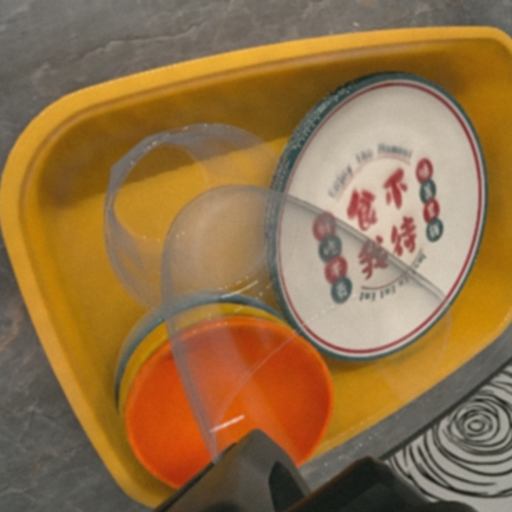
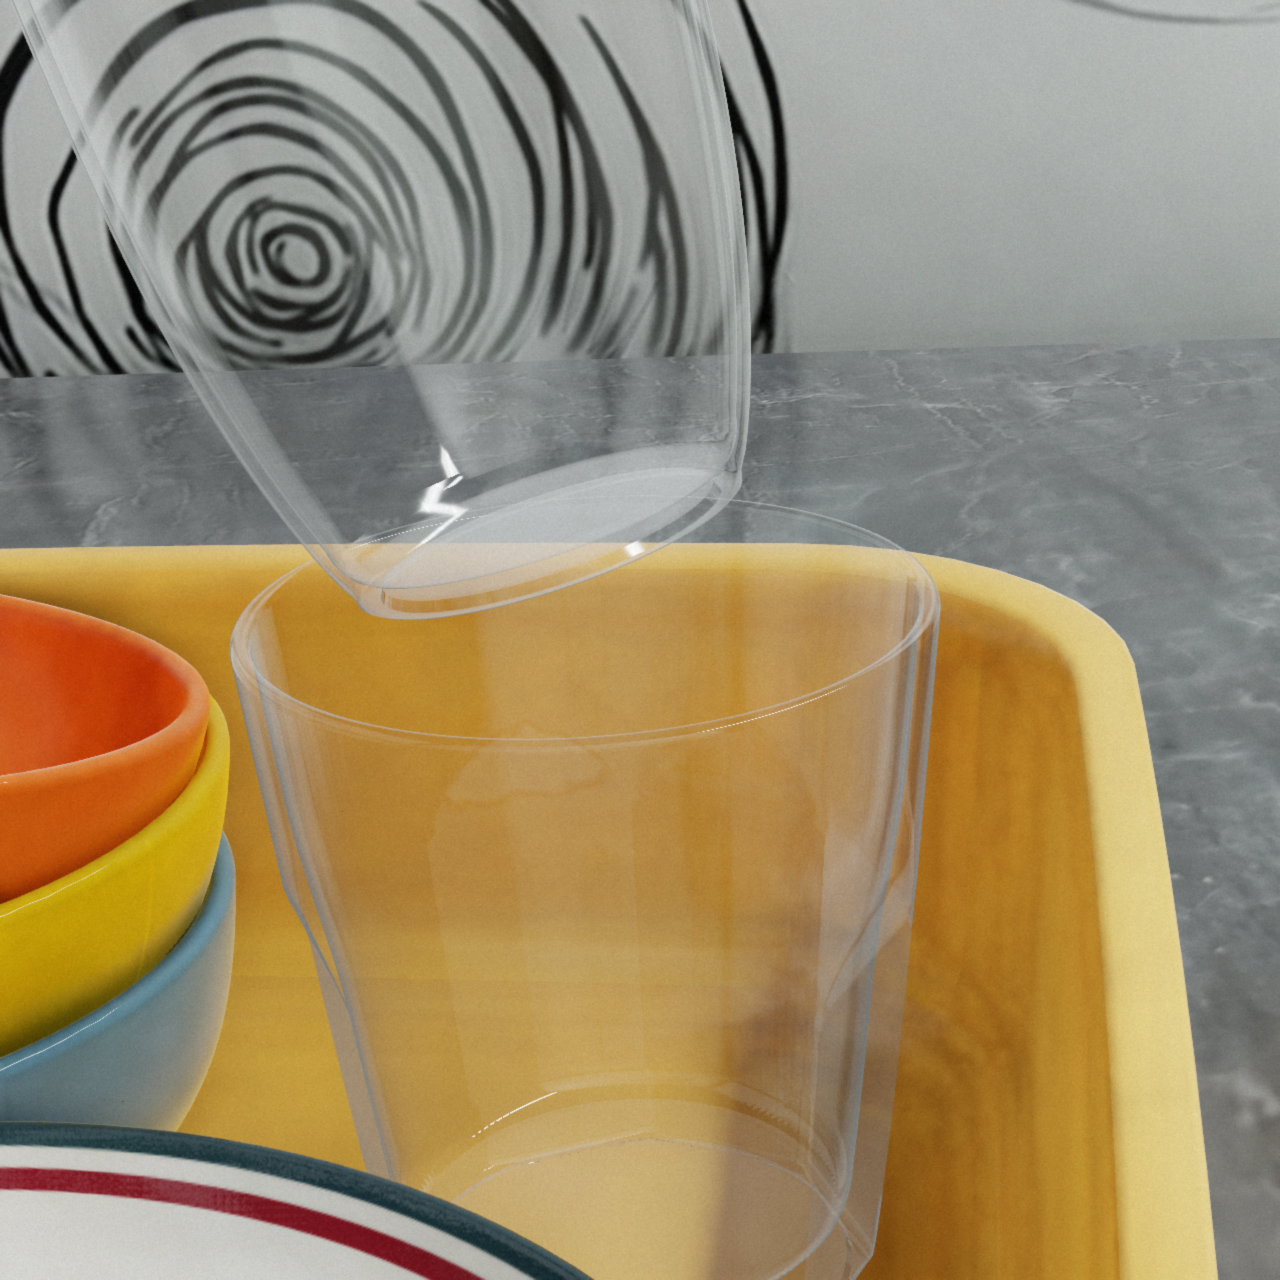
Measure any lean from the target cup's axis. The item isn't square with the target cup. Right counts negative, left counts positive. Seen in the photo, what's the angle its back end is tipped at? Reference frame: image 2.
14.0°
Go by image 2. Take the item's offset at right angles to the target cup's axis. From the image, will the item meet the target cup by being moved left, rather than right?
No
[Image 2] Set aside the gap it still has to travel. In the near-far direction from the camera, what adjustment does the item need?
Move it farther from the camera.
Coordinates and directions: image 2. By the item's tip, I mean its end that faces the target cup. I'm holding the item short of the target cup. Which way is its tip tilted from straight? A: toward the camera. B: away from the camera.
A
